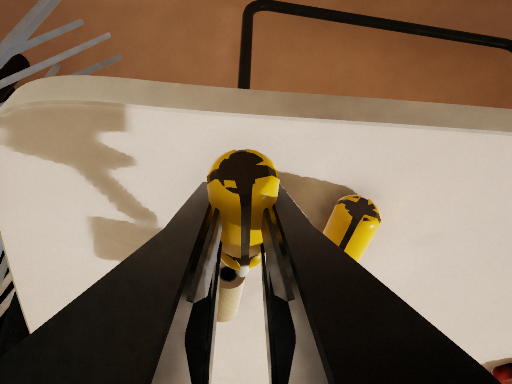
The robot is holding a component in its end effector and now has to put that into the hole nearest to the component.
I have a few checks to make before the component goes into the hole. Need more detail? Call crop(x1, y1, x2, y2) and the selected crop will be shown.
crop(200, 210, 300, 310)
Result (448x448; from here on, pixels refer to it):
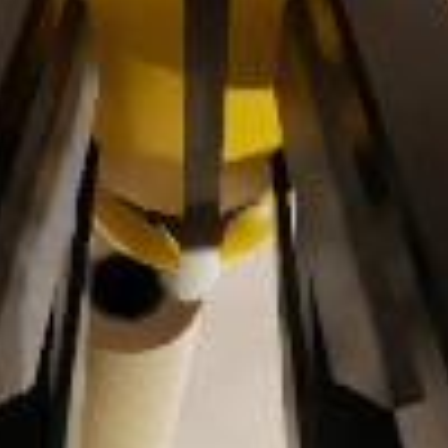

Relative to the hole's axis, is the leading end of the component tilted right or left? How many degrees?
Right, 4 degrees

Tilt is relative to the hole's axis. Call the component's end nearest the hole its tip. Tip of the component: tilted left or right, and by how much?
Right by 4°

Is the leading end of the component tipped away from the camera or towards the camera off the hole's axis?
Away

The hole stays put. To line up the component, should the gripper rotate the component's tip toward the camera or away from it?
Rotate the tip 18° toward the camera.
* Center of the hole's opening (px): [125, 285]
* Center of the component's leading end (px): [188, 284]
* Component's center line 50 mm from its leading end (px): [189, 35]
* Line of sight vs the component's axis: 18 degrees
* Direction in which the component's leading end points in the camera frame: [-0.03, 0.50, 0.87]
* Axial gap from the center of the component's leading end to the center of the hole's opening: 1.2 mm
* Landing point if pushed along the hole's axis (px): [186, 292]
